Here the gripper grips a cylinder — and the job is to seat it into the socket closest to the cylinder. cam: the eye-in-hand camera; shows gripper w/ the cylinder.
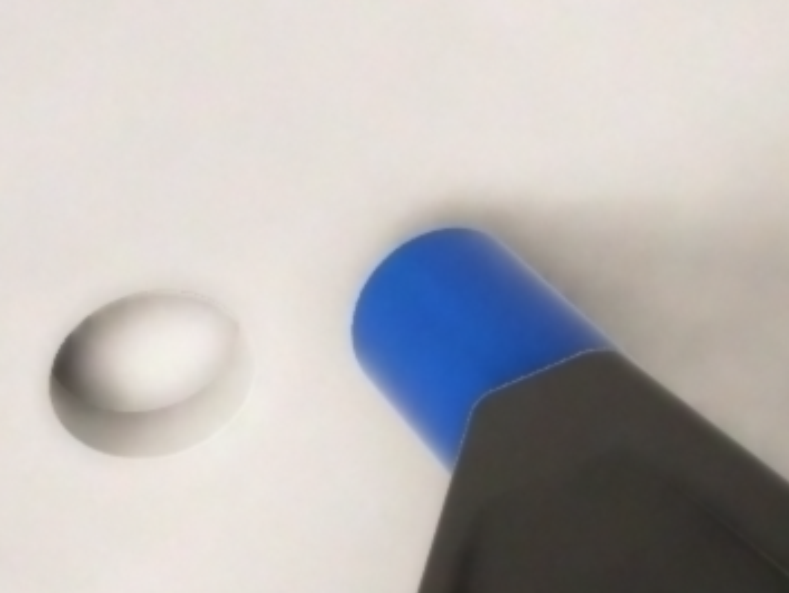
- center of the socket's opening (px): (154, 377)
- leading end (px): (439, 314)
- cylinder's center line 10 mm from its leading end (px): (488, 364)
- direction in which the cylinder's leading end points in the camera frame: [-0.49, -0.33, 0.81]
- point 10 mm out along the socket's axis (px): (172, 446)
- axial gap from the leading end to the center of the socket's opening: 9.6 mm
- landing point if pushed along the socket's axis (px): (411, 255)
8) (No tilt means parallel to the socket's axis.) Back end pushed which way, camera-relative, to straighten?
Away from the camera.
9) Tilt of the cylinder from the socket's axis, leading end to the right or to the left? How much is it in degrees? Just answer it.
left, 9.5°
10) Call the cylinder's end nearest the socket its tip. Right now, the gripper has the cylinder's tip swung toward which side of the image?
Left
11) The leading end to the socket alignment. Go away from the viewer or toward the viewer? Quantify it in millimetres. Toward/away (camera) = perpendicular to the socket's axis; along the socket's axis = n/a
away, 2.7 mm
